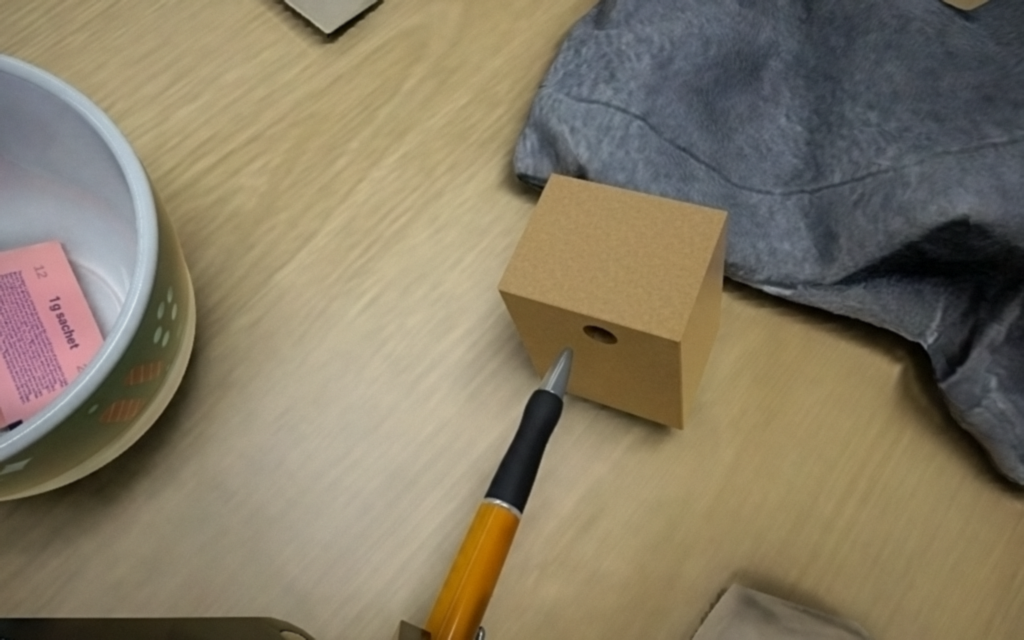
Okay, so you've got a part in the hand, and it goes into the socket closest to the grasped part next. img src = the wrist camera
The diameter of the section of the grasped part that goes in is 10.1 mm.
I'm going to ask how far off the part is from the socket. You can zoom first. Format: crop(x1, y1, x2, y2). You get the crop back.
crop(470, 320, 690, 540)
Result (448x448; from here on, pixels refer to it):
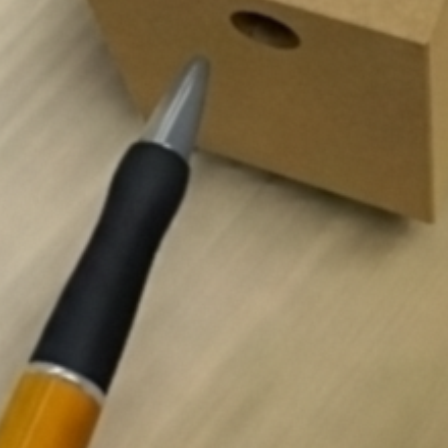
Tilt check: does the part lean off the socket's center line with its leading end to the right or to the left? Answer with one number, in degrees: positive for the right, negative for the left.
0
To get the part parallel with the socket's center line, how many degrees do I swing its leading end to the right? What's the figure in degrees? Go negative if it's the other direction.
0
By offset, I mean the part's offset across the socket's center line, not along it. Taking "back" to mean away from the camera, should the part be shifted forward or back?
back
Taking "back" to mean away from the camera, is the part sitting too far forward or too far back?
too far forward
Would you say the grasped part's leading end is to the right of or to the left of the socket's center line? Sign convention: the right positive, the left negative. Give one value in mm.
-6.8
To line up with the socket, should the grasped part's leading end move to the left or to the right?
Right
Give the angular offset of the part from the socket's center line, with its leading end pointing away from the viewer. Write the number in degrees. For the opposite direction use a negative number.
11
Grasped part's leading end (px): [202, 59]
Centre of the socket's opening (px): [265, 30]
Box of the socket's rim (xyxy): [230, 11, 300, 49]
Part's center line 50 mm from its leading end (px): [71, 369]
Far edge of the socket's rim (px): [259, 42]
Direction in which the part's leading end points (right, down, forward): [0.37, -0.77, 0.52]
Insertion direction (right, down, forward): [0.40, -0.85, 0.34]
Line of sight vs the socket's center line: 68 degrees
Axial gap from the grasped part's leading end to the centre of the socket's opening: 8.7 mm
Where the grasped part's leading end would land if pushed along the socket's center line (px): [224, 8]
